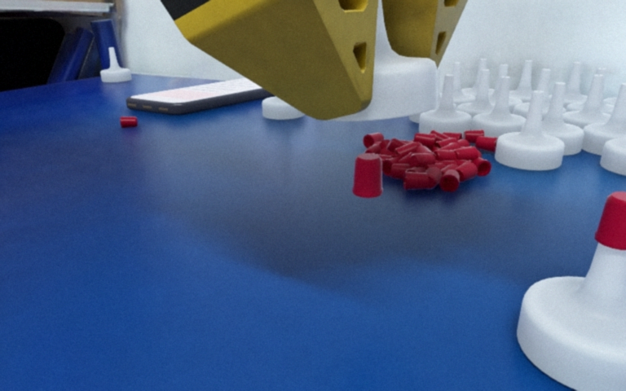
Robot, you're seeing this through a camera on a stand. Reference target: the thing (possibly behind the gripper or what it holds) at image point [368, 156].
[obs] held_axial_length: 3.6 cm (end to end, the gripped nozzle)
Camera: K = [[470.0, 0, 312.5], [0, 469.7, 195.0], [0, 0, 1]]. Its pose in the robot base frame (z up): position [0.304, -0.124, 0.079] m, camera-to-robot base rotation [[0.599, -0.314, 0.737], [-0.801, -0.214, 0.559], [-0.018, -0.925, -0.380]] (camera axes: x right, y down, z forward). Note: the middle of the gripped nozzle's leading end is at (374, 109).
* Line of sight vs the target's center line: 72°
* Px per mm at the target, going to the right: 3.7
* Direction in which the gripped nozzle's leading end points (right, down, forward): [0.10, 0.94, 0.32]
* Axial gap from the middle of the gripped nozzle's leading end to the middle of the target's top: 13 mm
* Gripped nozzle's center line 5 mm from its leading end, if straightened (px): (374, 90)
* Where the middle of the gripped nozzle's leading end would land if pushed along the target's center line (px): (372, 155)
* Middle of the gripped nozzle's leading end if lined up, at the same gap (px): (369, 110)

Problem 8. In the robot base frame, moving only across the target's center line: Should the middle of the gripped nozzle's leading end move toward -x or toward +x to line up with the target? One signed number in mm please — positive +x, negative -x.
-2

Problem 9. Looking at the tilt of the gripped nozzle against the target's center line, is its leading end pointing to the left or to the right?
Right

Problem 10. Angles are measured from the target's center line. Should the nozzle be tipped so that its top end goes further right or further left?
right

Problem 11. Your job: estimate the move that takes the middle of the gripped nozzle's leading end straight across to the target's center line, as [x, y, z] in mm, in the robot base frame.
[-1.6, 0.5, 0.0]

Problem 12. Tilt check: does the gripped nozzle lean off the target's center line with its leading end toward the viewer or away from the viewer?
Toward

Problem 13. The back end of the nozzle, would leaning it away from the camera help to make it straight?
No

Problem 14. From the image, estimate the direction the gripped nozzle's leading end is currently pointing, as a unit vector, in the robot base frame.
[0.00, -0.10, -0.99]
